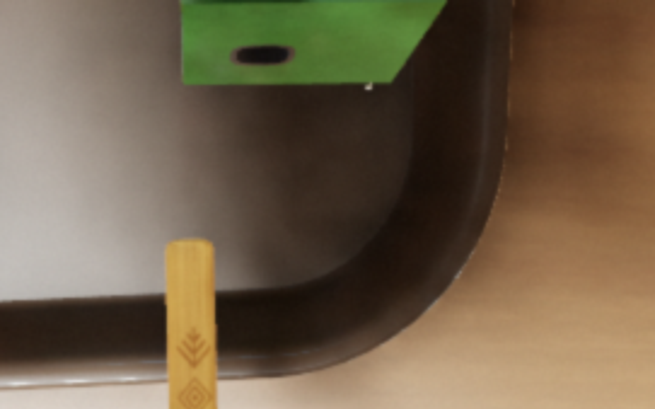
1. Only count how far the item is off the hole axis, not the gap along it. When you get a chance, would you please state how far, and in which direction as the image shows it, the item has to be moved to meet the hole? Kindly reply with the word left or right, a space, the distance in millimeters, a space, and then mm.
right 10.9 mm
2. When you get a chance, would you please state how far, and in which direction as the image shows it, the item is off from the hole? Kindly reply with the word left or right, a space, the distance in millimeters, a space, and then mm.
left 10.9 mm
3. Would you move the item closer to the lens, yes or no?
No
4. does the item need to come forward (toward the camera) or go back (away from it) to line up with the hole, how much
back, 4.1 mm
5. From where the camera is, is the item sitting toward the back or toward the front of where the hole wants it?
front
